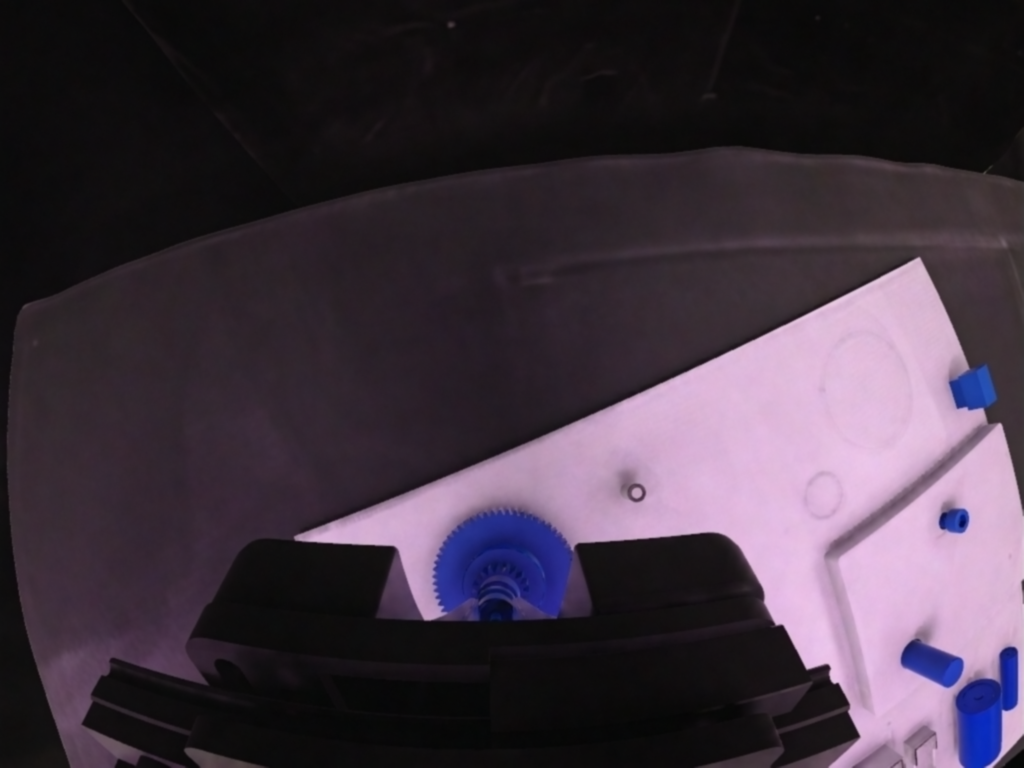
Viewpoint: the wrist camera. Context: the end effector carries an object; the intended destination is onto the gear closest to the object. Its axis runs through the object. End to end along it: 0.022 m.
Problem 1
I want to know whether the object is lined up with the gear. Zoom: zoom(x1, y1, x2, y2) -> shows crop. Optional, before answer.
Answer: zoom(450, 550, 550, 650)
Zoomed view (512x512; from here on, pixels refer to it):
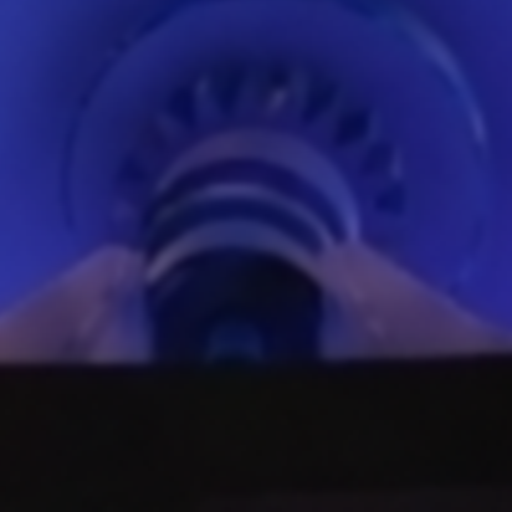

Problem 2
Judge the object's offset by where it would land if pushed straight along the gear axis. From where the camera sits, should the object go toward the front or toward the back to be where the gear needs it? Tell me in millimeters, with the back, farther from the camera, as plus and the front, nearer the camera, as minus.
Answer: -0.9 mm

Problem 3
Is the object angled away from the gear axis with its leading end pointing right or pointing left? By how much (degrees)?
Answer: Left, 5 degrees

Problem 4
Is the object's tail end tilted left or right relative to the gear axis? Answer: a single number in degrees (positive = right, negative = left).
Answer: 5

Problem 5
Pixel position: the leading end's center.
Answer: (236, 280)

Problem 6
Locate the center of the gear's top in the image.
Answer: (242, 263)

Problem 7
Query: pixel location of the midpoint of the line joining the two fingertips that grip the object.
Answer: (225, 294)

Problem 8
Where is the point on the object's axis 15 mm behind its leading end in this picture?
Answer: (235, 345)

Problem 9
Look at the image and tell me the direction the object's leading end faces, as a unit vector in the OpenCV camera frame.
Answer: [-0.02, 0.16, 0.99]

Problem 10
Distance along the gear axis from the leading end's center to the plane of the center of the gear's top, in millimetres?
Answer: 1.4 mm

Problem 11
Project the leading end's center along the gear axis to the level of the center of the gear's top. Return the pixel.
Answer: (238, 275)
